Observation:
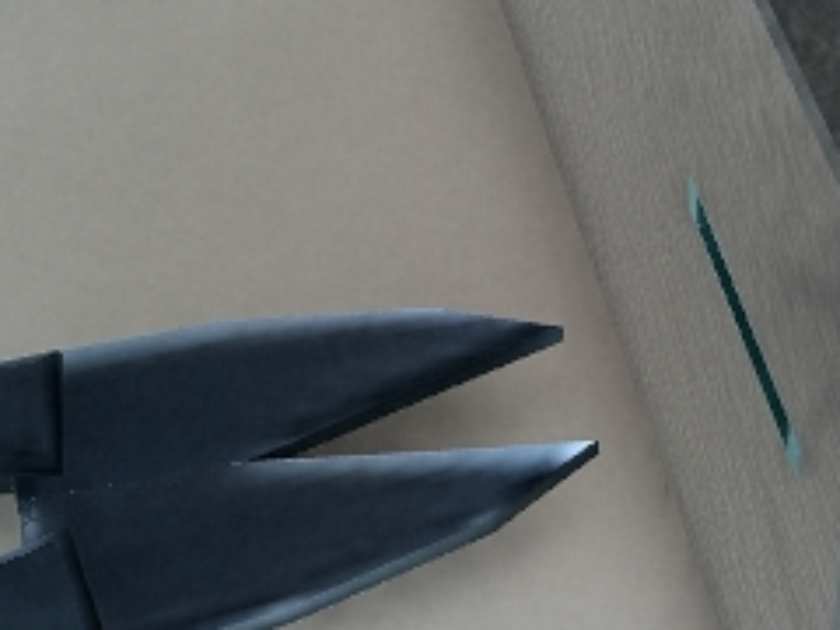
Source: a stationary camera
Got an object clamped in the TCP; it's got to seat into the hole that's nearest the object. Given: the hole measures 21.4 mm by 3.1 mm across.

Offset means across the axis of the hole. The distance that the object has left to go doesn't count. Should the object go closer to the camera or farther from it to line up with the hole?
Closer
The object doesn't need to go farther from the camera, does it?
No, it doesn't.
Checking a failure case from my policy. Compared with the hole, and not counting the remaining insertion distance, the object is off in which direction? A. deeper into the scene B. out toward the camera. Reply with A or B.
A
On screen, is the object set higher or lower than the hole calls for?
lower
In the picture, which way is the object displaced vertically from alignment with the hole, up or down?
Down
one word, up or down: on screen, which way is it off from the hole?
down
